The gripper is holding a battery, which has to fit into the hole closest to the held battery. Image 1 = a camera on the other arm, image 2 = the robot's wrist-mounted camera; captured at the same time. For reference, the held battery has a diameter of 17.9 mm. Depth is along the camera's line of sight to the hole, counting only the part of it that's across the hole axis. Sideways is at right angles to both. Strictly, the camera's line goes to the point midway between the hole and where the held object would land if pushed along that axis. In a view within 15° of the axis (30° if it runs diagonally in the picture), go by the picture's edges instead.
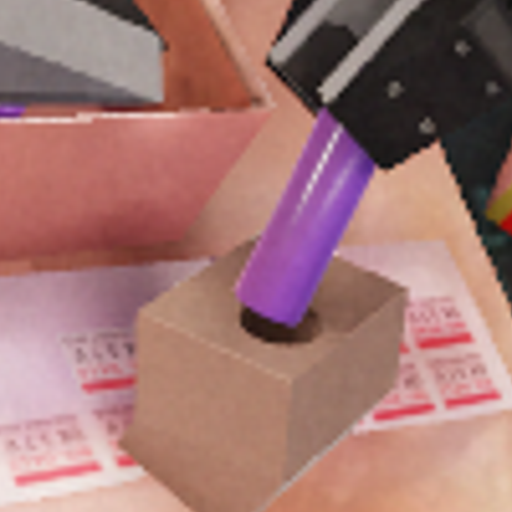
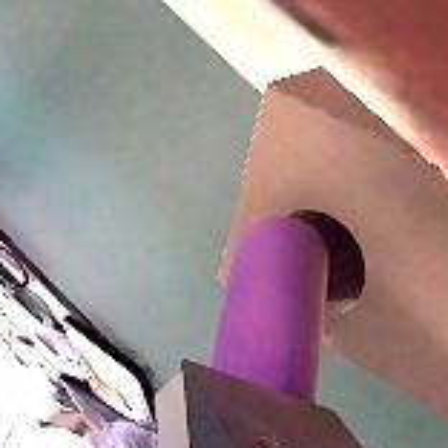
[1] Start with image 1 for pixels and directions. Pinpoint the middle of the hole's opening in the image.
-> (281, 321)

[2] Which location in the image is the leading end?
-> (266, 310)

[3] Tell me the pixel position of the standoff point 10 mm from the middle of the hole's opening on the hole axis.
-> (284, 290)

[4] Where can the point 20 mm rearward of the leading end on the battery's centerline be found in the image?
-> (299, 242)

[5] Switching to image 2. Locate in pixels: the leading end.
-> (282, 252)

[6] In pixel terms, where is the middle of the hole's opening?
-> (315, 263)

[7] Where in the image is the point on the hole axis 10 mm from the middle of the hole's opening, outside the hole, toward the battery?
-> (288, 281)

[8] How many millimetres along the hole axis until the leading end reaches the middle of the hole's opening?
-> 5 mm

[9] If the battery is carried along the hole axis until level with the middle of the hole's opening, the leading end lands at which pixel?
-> (296, 243)

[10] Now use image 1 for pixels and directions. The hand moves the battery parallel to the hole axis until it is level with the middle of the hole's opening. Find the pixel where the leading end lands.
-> (264, 327)

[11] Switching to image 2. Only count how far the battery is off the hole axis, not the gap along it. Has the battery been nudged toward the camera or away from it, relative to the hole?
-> Away from it

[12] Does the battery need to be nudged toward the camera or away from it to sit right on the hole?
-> Toward it

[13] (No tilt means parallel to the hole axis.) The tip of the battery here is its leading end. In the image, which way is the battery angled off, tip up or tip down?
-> Tip up

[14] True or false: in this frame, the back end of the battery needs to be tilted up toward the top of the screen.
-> True

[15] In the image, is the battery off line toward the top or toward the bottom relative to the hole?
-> Toward the top

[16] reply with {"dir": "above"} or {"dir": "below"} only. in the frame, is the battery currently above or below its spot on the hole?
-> {"dir": "above"}

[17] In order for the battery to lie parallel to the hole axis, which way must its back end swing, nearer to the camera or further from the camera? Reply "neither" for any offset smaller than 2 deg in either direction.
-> further

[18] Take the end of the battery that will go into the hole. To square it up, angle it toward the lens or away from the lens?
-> Toward the lens

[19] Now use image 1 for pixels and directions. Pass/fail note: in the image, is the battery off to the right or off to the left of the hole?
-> Off to the left

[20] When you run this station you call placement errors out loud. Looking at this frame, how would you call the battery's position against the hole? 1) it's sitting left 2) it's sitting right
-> 1

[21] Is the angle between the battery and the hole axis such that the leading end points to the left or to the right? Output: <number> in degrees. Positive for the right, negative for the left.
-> -20

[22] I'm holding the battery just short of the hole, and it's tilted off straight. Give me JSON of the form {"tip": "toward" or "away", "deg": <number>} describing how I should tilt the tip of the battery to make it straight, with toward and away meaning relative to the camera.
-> {"tip": "away", "deg": 22}

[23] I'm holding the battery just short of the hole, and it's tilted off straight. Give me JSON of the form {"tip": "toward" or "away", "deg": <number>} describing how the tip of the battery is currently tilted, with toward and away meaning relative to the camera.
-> {"tip": "toward", "deg": 22}
